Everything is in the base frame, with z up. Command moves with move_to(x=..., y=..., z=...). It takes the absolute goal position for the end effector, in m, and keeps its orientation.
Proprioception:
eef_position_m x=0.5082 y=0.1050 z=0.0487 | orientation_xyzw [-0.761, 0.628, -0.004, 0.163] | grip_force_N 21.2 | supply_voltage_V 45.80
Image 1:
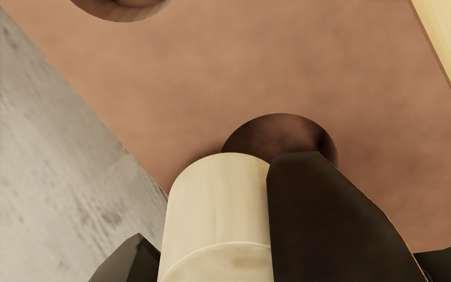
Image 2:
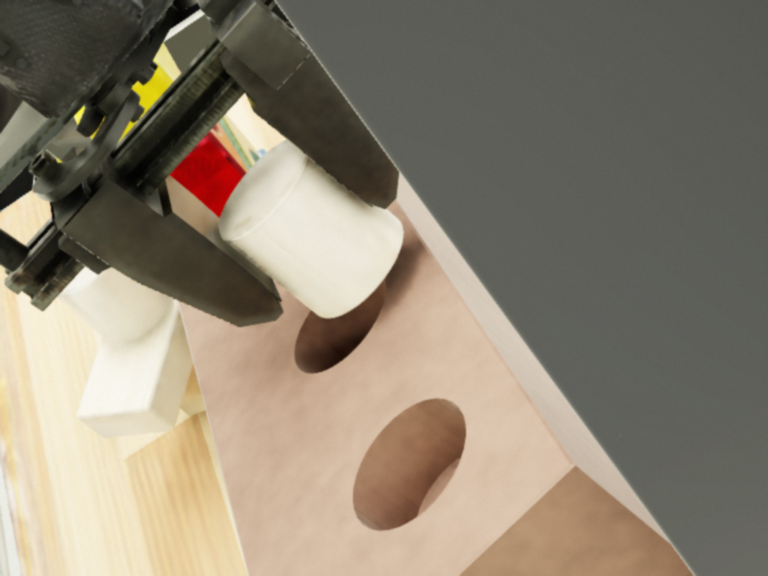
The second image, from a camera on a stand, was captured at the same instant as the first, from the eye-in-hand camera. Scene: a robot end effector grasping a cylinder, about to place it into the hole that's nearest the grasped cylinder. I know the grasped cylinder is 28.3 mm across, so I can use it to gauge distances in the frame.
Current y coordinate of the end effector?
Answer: 0.1050

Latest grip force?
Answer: 21.2 N
